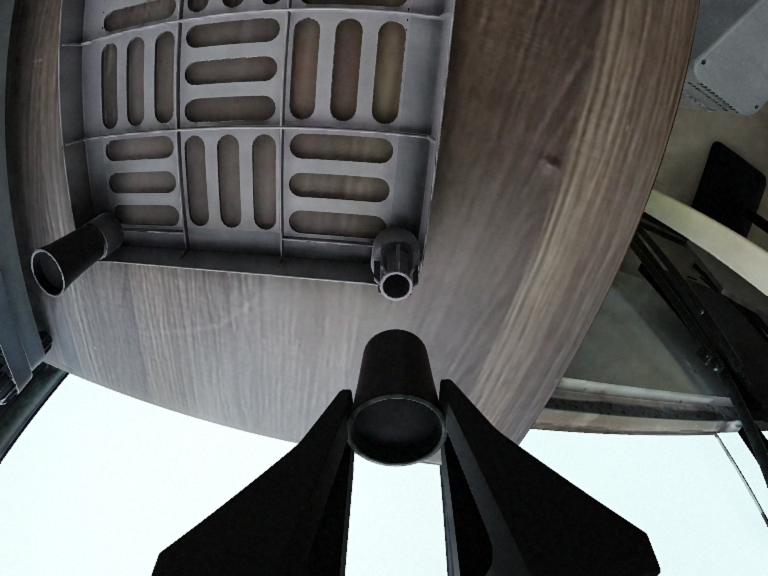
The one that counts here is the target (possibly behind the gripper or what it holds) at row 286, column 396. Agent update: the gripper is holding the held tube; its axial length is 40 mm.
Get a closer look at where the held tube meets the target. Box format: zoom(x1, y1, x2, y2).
zoom(190, 230, 510, 550)
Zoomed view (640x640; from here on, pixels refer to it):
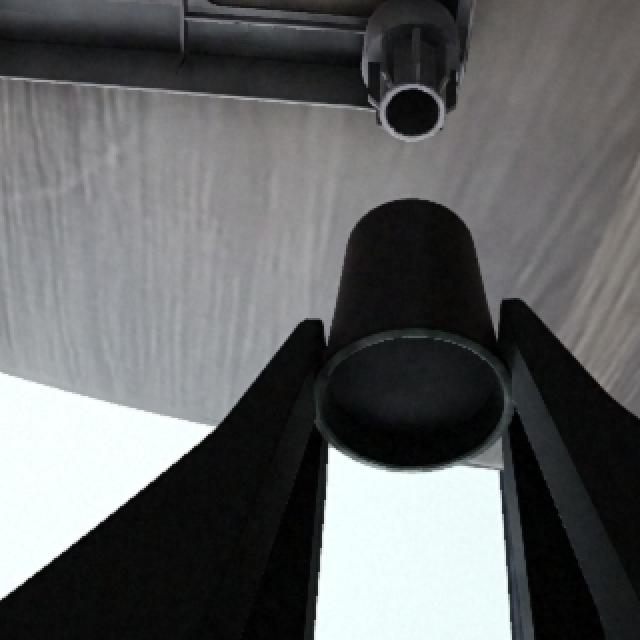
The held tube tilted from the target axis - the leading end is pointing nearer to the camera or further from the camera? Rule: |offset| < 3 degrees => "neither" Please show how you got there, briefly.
Leading end at (410, 250)
30 mm back along its center line: (412, 360)
If it were straight, that would be at (411, 376)
The difference has a component of 14.9 px nearer to the camera
At about 4.55 px/mm, that's 14.9 / 4.55 = 3.3 mm
Its rear end leans asin(3.3 / 30) = 6° that way, so its leading end points further from the camera
Final answer: Further
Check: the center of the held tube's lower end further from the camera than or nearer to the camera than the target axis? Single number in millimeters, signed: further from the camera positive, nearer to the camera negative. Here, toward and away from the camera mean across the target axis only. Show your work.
Leading end at (410, 250), target at (412, 112)
Gap along the axis ≈ 35.7 mm
Pushed straight on, it lands at (409, 146)
Its miss has a component of 34.2 px further from the camera
Scale that way ≈ 4.06 px/mm
Offset = 34.2 / 4.06 = 8.4 mm
Final answer: 8.4
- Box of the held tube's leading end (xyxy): [346, 194, 473, 301]
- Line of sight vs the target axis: 28 degrees
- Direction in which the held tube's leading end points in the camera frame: [0.02, -0.38, 0.92]
